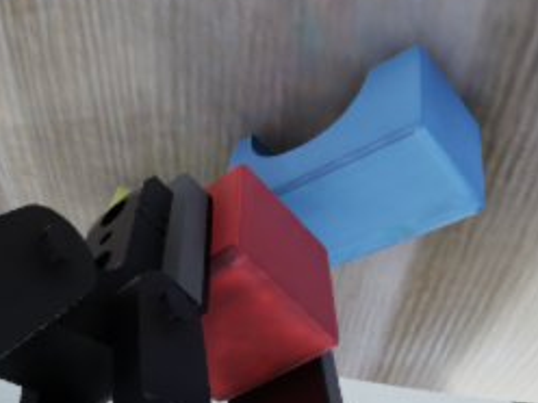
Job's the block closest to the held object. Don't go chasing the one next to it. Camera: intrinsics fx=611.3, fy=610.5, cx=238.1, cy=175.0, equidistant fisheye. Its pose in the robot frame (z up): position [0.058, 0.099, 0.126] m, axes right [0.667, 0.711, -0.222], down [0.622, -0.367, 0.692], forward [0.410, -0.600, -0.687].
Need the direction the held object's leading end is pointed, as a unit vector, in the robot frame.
[0.06, -0.30, -0.95]

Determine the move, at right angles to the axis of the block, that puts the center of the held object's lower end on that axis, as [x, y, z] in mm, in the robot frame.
[18.0, 13.9, 0.0]

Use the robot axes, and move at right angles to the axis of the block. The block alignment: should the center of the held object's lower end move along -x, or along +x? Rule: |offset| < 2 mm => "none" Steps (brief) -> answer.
Move right ≈ 22.7 mm, along [0.74, 0.67, 0.00]
Move to the far side ≈ 1.9 mm, along [0.67, -0.74, 0.00]
x: 22.7 × 0.74 + 1.9 × 0.67 = 18.1 mm
So: +x

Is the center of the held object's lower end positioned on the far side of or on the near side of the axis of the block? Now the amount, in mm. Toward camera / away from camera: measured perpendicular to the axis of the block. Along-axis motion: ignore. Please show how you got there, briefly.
Leading end at (234,239), block at (341,219)
Gap along the axis ≈ 14.2 mm
Pushed straight on, it lands at (247,193)
Its miss has a component of 5.5 px to the near side
Scale that way ≈ 2.88 px/mm
Offset = 5.5 / 2.88 = 1.9 mm
So: Near side, 1.9 mm

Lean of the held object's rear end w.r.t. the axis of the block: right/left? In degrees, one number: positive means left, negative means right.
-9

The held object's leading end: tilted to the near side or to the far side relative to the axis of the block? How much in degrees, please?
Far side, 15°

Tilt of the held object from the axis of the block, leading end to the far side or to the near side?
Far side

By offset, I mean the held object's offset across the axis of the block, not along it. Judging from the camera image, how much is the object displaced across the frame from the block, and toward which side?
22.7 mm toward the left

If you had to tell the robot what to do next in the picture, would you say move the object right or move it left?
I'd say move it right.

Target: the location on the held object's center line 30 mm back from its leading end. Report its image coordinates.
(226,339)

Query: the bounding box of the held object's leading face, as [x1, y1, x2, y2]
[139, 156, 328, 308]

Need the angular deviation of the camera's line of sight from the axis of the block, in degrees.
48°

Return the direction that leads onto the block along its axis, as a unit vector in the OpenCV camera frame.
[0.22, -0.69, 0.69]

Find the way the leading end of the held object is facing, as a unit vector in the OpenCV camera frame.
[0.04, -0.51, 0.86]

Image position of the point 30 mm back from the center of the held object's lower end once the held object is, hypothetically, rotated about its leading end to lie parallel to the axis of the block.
(197,359)
